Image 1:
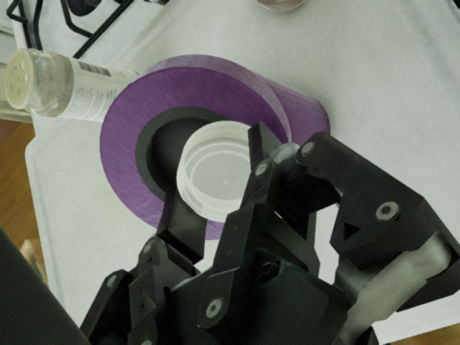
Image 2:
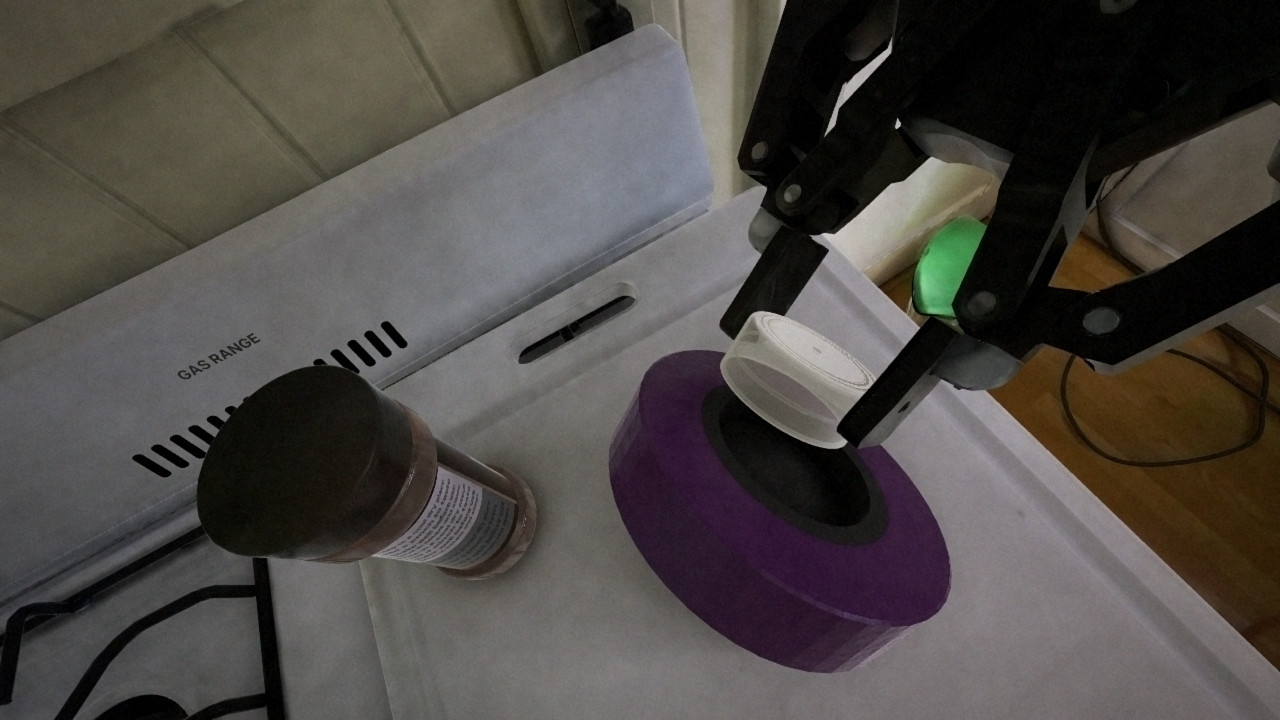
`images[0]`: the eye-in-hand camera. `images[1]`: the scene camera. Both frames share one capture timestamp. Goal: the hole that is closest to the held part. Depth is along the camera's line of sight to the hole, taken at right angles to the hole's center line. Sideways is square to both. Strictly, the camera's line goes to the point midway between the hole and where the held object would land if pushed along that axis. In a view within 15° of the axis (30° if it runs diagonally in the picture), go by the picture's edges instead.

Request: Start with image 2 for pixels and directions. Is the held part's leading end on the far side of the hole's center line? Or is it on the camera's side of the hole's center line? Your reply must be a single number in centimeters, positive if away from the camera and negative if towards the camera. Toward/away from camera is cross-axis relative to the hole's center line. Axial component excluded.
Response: 1.36
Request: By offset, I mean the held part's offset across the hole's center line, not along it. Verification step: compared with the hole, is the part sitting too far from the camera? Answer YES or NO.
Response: YES
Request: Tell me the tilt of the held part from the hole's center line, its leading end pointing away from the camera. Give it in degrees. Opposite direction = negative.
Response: -4
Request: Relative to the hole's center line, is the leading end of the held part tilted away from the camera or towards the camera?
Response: towards
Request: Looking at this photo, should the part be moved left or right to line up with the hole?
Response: It should be moved right.
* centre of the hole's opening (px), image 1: [193, 162]
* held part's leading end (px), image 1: [227, 163]
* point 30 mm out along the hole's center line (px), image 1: [180, 194]
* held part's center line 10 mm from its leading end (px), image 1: [226, 174]
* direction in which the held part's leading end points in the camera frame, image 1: [0.05, -0.50, 0.86]
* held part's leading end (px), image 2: [782, 398]
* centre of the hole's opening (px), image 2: [793, 453]
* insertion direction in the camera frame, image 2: [-0.40, 0.77, 0.49]
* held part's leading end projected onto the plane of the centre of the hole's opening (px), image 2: [773, 410]
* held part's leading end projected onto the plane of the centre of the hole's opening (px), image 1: [229, 158]
